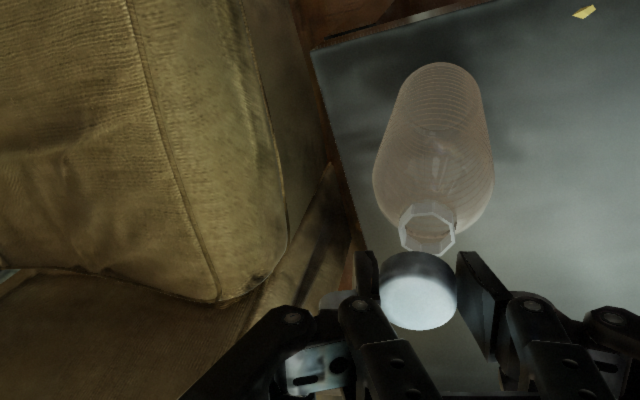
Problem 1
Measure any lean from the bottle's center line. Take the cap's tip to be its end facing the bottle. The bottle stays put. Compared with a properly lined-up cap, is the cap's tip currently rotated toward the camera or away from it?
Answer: The tip is rotated 4° toward the camera.
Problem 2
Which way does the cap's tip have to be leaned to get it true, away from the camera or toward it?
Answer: Away
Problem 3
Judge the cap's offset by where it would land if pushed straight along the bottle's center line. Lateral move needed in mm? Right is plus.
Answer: 2.8 mm
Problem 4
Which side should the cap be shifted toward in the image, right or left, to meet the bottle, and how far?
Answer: Right, 2.8 mm
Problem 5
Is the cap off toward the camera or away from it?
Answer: away
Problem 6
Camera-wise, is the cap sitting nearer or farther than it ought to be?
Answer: farther
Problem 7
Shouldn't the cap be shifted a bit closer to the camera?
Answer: Yes
